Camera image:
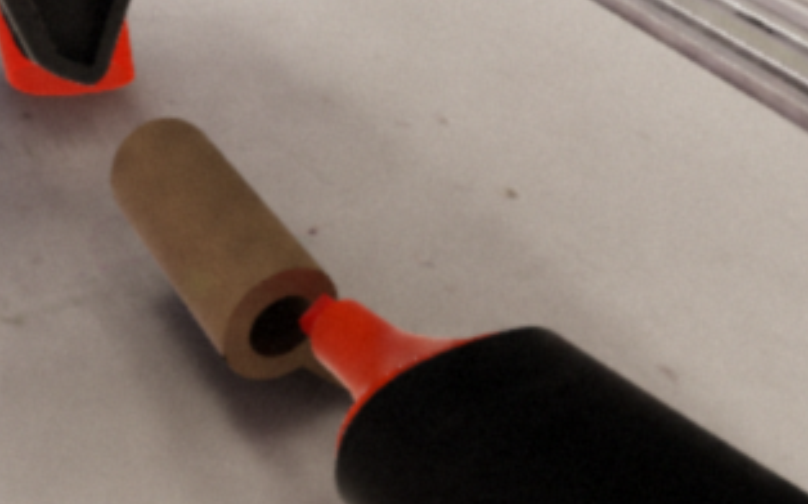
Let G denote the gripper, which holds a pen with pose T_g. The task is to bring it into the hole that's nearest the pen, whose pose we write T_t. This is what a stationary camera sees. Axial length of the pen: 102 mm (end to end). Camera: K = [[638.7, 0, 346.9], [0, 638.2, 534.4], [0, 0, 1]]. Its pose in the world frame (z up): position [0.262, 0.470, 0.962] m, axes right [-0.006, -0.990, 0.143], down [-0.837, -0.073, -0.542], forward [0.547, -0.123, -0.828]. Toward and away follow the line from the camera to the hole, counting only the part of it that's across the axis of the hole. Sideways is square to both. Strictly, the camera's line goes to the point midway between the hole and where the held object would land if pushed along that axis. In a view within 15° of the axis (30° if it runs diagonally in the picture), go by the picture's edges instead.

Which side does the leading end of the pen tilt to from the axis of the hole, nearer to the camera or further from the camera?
Further

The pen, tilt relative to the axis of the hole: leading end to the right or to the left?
Left

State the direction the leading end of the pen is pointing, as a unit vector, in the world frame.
[0.83, 0.51, -0.23]

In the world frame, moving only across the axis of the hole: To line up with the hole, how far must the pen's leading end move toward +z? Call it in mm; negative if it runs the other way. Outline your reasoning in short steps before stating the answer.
Move to the right ≈ -4.0 mm, along [0.43, -0.70, 0.57]
Move further from the camera ≈ 0.0 mm, along [0.30, -0.48, -0.82]
z: -4.0 × 0.57 + 0.0 × -0.82 = -2.3 mm
Answer: -2.3

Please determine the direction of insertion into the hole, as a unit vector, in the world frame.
[0.85, 0.53, 0.00]

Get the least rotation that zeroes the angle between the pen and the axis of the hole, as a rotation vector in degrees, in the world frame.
[7, -11, 0]

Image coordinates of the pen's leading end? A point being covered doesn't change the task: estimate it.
[310, 309]

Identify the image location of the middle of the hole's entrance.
[283, 327]

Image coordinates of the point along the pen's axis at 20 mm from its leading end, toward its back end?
[409, 385]

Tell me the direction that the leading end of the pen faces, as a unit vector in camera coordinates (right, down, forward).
[-0.54, -0.60, 0.58]

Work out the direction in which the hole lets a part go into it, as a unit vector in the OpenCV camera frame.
[-0.53, -0.75, 0.40]

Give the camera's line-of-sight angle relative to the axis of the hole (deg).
49

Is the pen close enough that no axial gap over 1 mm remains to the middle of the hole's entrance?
Yes

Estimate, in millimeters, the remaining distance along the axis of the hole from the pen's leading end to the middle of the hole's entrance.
0.7 mm

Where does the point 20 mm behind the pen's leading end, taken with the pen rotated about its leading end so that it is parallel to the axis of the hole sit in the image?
[402, 420]

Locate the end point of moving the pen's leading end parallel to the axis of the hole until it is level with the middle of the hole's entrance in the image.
[307, 305]
